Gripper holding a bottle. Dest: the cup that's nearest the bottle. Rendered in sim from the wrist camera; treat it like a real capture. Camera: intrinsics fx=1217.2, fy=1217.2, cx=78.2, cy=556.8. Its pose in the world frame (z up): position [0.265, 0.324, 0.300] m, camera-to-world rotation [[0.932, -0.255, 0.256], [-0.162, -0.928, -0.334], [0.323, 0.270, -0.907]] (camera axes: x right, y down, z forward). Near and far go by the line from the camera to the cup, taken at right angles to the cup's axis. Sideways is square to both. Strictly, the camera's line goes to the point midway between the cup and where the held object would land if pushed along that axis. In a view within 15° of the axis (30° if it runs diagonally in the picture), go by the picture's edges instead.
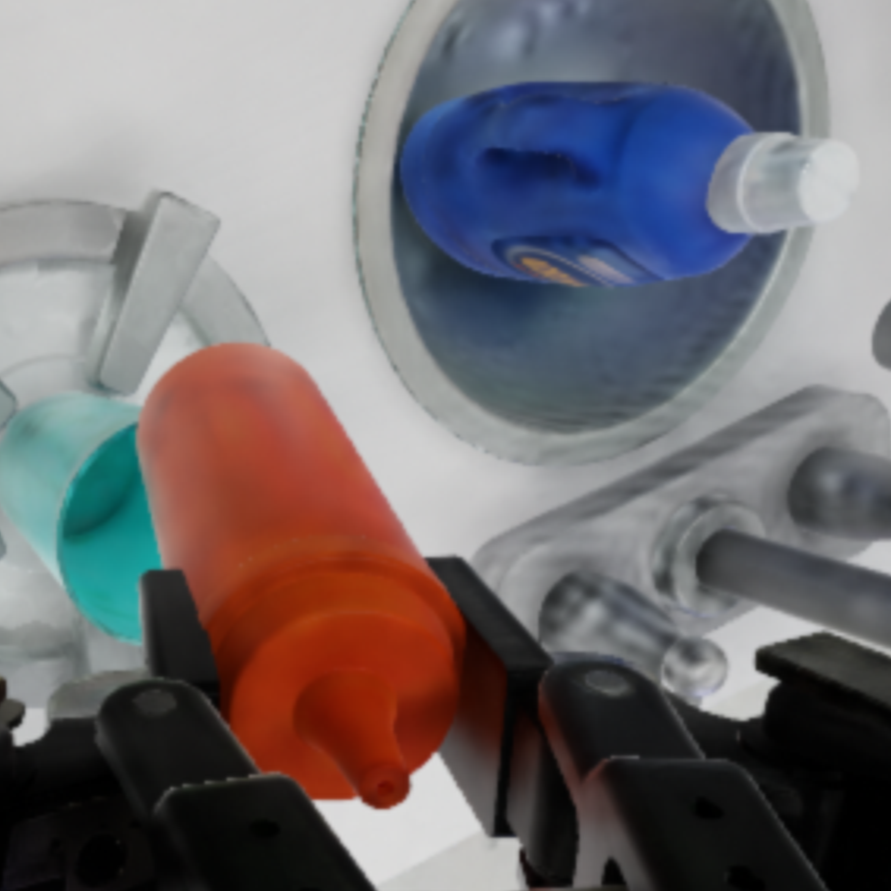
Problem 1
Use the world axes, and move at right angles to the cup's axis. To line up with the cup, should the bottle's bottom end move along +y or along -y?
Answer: -y

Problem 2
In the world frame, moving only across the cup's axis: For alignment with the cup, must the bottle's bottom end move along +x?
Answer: no

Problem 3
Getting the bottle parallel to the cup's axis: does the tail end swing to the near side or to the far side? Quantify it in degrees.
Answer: far side, 11°

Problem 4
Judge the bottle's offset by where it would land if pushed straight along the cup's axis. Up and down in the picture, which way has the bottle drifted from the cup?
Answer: Up

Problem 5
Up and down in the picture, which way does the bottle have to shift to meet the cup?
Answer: Down

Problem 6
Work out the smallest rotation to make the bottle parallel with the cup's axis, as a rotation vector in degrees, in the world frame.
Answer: [-5, 18, 0]

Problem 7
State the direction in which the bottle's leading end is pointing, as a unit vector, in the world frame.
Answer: [0.31, 0.09, -0.95]

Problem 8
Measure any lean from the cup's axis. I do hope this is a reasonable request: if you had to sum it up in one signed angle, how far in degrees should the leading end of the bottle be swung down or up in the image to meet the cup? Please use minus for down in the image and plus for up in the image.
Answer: -15°

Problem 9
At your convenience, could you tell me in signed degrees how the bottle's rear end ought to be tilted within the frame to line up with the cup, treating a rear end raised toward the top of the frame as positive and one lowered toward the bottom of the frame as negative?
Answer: +15°
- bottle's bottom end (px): (231, 433)
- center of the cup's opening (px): (170, 533)
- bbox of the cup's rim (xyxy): [63, 421, 271, 641]
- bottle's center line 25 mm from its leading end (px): (252, 482)
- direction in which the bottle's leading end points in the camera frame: [-0.03, -0.42, 0.91]
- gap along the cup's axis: 1.57 cm
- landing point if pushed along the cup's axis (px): (196, 419)
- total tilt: 19°
